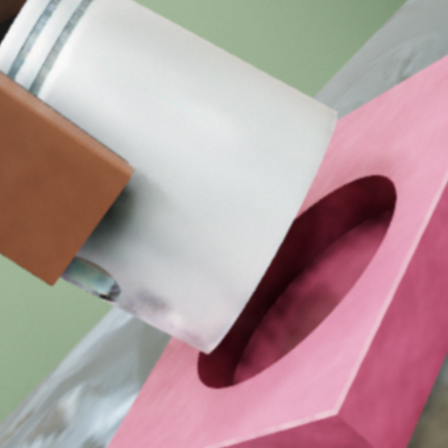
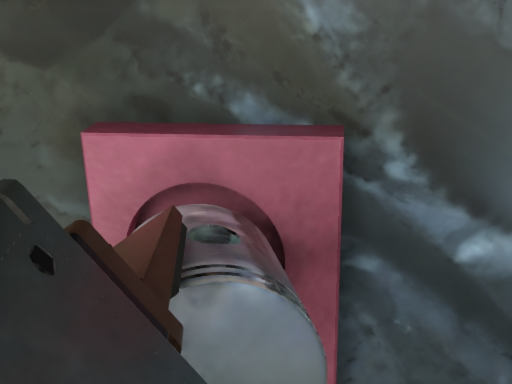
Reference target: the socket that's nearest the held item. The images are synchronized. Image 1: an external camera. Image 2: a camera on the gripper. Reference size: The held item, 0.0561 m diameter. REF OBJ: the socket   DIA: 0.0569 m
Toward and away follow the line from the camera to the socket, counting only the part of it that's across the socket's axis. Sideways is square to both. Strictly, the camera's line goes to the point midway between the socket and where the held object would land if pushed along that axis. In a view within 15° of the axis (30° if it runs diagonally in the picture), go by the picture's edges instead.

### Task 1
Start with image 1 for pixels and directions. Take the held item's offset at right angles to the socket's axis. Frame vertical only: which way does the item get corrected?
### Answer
Toward the bottom
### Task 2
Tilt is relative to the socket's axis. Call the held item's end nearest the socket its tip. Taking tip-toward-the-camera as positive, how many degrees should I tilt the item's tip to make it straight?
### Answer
-11 degrees
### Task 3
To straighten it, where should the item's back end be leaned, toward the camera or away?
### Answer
It should be leaned toward the camera.
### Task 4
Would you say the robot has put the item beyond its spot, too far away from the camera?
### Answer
Yes
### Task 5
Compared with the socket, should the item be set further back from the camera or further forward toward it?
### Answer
Further forward
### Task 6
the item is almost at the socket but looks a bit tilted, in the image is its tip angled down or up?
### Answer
its tip is angled up.
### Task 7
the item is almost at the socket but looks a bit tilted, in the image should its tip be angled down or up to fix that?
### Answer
its tip should be angled down.
